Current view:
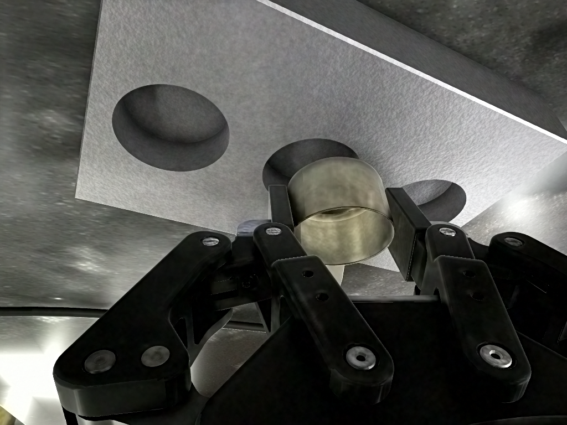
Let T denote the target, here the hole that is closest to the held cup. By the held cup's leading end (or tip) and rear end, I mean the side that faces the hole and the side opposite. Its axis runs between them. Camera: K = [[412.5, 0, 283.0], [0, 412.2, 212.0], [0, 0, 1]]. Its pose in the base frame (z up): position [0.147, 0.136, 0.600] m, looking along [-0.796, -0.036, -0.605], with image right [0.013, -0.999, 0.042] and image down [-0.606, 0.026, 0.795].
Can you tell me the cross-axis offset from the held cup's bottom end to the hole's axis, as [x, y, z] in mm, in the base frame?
[2.3, 8.6, 0.0]
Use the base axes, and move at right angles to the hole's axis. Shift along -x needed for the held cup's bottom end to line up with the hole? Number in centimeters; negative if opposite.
-0.2
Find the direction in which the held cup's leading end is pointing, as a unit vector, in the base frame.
[0.01, 0.00, -1.00]
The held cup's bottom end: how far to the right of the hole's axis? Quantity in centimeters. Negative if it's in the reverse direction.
+0.8
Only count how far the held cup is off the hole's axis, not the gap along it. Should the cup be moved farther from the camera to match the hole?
No
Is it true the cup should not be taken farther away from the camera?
Yes
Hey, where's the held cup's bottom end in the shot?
(332, 184)
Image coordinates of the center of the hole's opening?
(311, 175)
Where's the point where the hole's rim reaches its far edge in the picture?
(316, 205)
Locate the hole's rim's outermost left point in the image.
(263, 182)
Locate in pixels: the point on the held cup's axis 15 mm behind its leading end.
(336, 213)
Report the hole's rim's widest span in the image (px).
100
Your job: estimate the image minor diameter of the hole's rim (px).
67
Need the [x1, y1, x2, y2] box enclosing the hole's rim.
[262, 138, 361, 206]
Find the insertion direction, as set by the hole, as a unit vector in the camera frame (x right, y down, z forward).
[-0.04, -0.80, 0.60]
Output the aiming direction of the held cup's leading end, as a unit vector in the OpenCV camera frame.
[-0.04, -0.80, 0.59]
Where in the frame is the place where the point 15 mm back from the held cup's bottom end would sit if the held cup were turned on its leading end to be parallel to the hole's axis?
(336, 213)
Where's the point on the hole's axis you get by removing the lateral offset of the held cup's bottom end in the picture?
(312, 181)
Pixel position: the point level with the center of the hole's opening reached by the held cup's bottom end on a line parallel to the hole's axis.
(331, 178)
